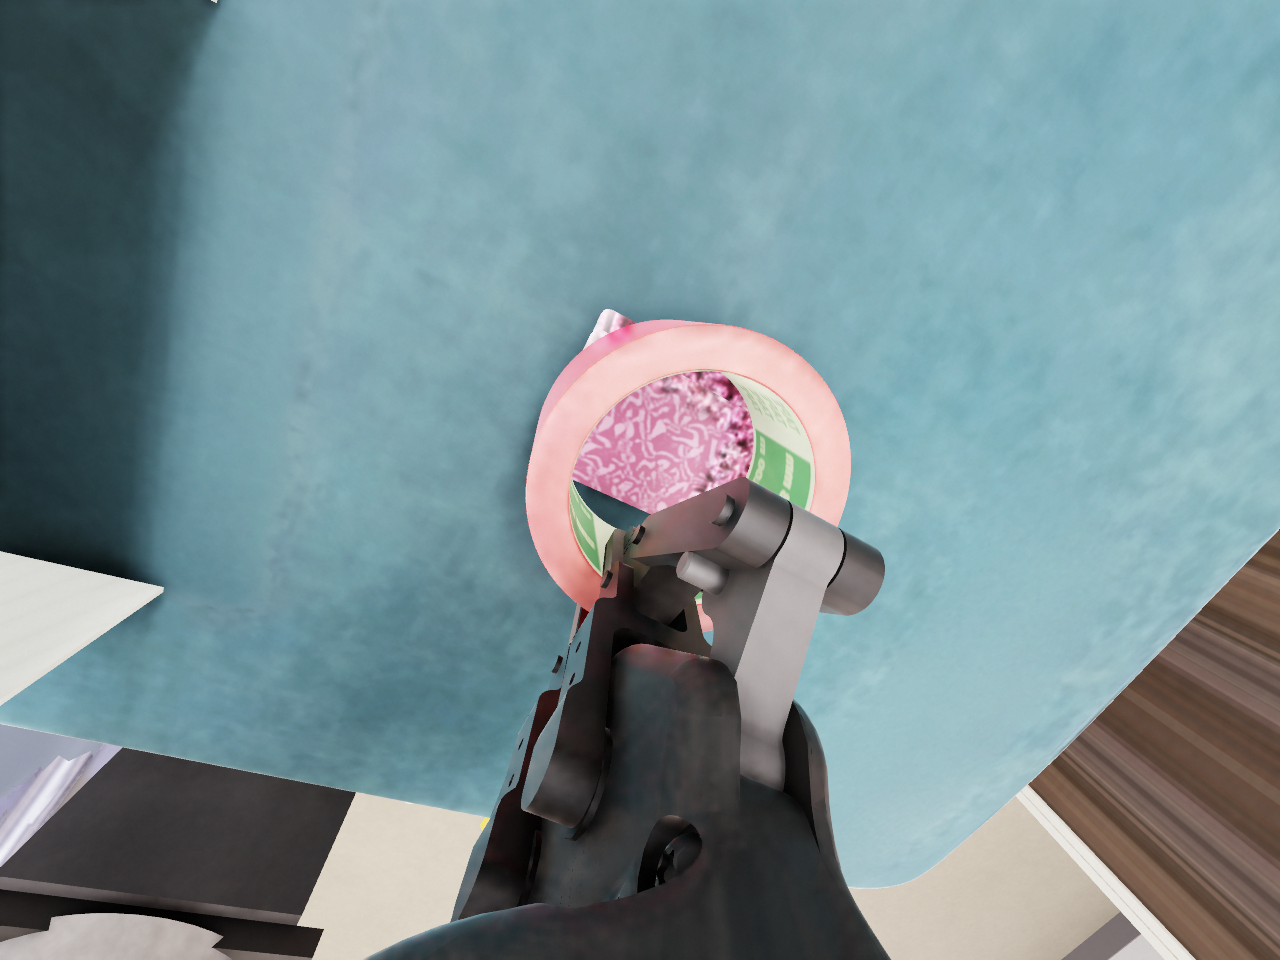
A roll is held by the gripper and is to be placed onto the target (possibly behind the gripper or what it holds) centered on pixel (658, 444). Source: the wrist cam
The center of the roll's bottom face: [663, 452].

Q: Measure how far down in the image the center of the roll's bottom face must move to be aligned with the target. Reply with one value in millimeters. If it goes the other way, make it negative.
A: -2.4

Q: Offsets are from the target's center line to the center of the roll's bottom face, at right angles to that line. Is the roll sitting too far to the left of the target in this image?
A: No

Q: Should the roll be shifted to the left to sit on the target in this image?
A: Yes

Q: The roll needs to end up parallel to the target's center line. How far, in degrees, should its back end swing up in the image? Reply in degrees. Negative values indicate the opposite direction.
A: 0

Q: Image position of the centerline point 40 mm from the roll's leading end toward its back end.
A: [689, 489]

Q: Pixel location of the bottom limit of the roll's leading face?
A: [661, 560]

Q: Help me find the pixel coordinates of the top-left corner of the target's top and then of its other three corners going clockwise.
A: [594, 324], [780, 429], [709, 541], [528, 460]

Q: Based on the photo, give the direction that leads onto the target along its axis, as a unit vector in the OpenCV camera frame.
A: [-0.14, -0.35, 0.92]

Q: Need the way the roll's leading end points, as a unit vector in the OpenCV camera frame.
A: [-0.16, -0.35, 0.92]

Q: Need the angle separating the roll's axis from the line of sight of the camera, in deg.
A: 21°

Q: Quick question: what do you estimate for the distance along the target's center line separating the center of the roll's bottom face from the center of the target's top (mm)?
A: 3.2 mm

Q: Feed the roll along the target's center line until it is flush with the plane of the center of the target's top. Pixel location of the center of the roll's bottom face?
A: [661, 449]
